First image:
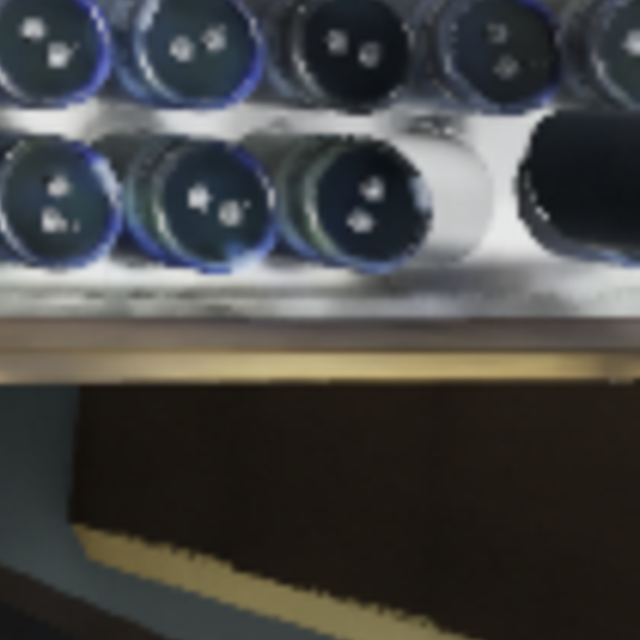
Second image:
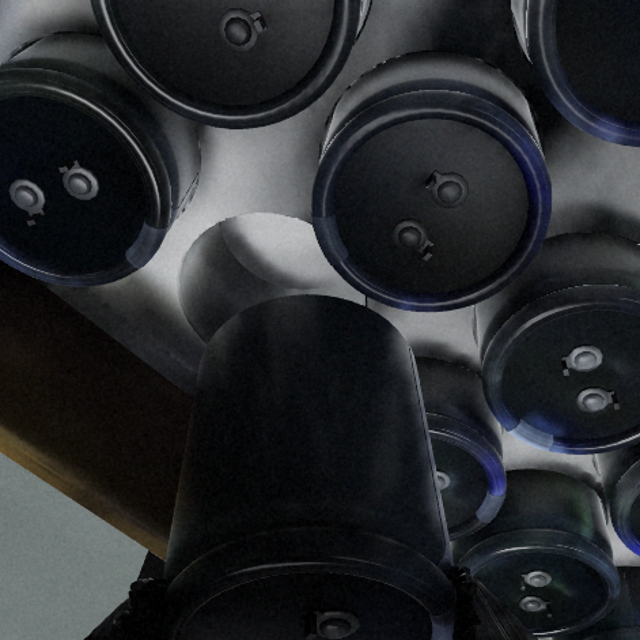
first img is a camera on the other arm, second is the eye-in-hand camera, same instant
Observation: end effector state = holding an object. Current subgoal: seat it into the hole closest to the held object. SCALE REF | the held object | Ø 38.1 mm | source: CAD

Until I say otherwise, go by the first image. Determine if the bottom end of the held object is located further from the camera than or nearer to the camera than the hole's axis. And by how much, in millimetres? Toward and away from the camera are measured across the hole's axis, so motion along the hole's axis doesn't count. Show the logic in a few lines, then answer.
The first image: leading end at (576, 177), hole at (430, 195)
The second image: leading end at (308, 378), hole at (271, 299)
Let g be the gap along the axis, d the offset away from the first image's camera, and s the offset downward in the first image
s ≈ -9.9 mm
In the first image it looks 24.7 mm out along the axis: 0.81 g + 0.59 d + 0.01 s = 24.7
In the second image it looks 10.5 mm across the axis (right is positive): 0.83 d - 0.56 s = 10.5
Solving: g = 26.3 mm, d = 6.0 mm
So: 6.0 mm further
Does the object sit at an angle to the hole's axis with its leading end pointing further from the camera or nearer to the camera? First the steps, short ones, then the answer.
If it were straight, the object would be seen about 56° from end-on
It's seen about 62° from end-on
Its tail end leans 62 - 56 = 6° further from the camera, so its leading end points nearer to the camera
So: nearer
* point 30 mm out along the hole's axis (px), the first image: (575, 213)
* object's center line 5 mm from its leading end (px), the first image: (604, 178)
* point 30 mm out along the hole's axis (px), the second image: (240, 394)
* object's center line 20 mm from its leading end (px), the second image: (309, 464)
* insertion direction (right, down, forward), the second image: [0.10, -0.59, 0.80]
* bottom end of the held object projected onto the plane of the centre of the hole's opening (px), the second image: (326, 296)
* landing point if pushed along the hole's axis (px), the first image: (450, 163)
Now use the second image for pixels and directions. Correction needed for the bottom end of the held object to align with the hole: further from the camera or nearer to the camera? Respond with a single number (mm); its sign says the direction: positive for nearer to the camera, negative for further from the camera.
-4.2
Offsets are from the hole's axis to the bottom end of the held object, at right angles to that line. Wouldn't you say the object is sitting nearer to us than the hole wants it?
Yes
